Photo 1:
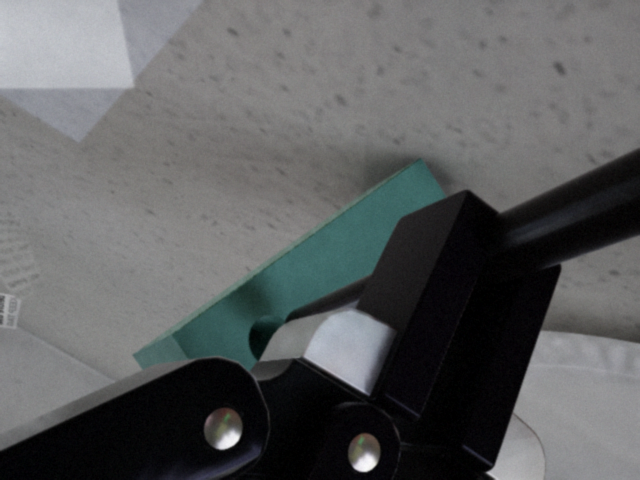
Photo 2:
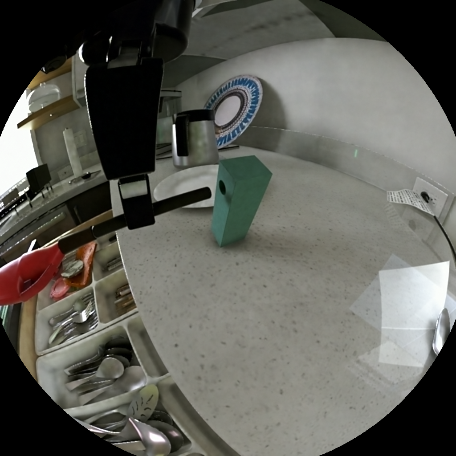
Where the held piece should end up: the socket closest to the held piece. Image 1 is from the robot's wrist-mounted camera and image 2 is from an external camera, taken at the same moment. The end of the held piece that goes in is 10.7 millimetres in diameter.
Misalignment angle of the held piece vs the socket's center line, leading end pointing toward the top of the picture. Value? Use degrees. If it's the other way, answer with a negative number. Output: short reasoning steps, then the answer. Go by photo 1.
Leading end at (300, 330)
50 mm back along its center line: (426, 279)
If it were straight, that would be at (430, 284)
The difference has a component of 5.7 px toward the top of the picture
At about 5.43 px/mm, that's 5.7 / 5.43 = 1.0 mm
Its back end leans asin(1.0 / 50) = 1° that way, so its leading end points toward the bottom of the picture
Final answer: -1

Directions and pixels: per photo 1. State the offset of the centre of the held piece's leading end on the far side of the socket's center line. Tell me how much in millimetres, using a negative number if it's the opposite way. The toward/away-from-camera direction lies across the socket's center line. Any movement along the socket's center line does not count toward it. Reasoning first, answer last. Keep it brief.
Photo 1: leading end at (300, 330), socket at (272, 340)
Photo 2: leading end at (209, 192), socket at (222, 187)
Let g be the gap along the axis, d the offset away from photo 1's camera, and s the offset downward in photo 1
s ≈ -0.1 mm
In photo 1 it looks 7.3 mm out along the axis: 0.47 g + 0.88 d = 7.3
In photo 2 it looks 11.0 mm out along the axis: 0.92 g + 0.35 d + 0.16 s = 11.0
Solving: g = 11.1 mm, d = 2.4 mm
Final answer: 2.4

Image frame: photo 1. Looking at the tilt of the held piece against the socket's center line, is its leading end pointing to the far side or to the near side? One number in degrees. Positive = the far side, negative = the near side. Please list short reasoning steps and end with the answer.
If it were straight, the held piece would be seen about 31° from end-on
It's seen about 30° from end-on
Its back end leans 31 - 30 = 1° to the near side, so its leading end points to the far side
Final answer: 1
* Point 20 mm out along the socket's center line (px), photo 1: (310, 327)
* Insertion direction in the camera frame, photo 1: [-0.51, 0.29, 0.81]
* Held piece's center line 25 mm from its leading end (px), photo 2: (181, 200)
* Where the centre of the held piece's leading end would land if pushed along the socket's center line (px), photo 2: (221, 188)
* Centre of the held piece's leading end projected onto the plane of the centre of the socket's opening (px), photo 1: (279, 338)
